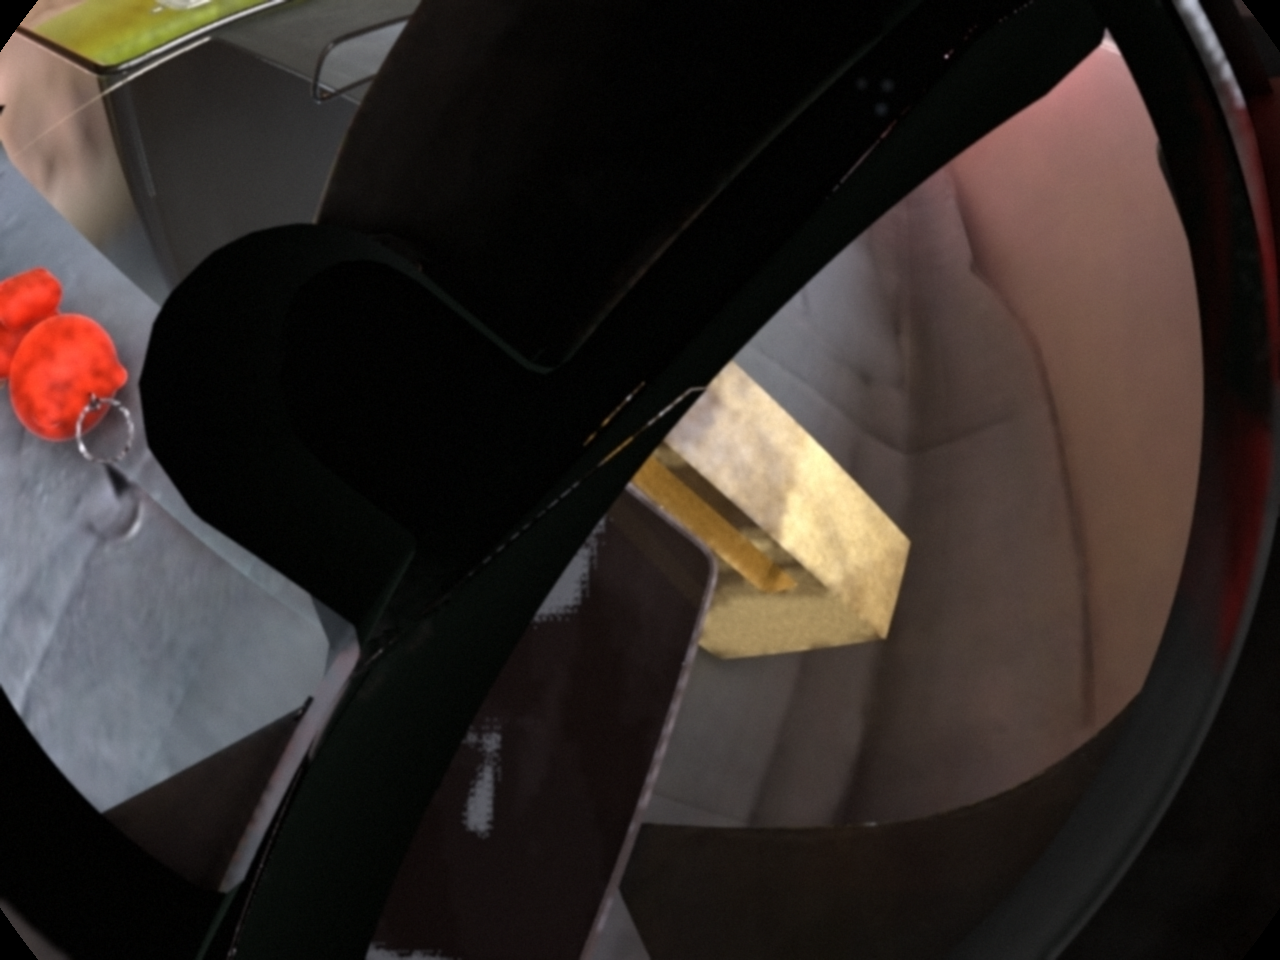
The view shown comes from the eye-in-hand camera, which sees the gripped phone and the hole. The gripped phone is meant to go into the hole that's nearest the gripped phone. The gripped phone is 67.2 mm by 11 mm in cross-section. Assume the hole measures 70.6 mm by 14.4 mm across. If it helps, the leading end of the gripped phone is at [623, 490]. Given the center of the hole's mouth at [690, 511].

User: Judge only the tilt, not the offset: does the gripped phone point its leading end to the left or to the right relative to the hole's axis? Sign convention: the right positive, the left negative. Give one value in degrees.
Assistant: -9
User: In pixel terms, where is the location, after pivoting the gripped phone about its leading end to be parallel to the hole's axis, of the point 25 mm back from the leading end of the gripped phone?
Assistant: [571, 565]
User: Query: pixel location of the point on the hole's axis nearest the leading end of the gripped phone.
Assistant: [683, 523]
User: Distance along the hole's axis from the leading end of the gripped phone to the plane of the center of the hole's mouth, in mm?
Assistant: 4.3 mm
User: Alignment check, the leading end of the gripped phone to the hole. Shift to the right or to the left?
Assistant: Right
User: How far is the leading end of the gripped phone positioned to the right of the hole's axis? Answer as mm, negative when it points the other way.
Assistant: -17.7
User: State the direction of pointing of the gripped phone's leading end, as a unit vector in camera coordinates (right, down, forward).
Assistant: [0.31, -0.71, 0.63]
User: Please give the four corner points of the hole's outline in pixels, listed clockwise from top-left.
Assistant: [597, 409], [799, 585], [765, 594], [575, 433]
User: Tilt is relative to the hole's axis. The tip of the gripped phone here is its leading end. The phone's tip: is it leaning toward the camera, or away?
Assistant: away
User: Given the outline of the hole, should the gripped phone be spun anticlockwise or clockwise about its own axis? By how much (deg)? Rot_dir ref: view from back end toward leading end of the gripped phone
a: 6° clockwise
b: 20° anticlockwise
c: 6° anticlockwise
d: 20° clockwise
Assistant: c
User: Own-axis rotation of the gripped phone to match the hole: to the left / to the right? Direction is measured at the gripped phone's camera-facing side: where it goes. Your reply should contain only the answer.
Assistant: Left
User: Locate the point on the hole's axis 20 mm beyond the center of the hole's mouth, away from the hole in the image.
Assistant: [655, 572]
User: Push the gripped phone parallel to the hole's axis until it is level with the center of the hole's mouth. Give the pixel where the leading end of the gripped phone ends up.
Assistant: [631, 478]
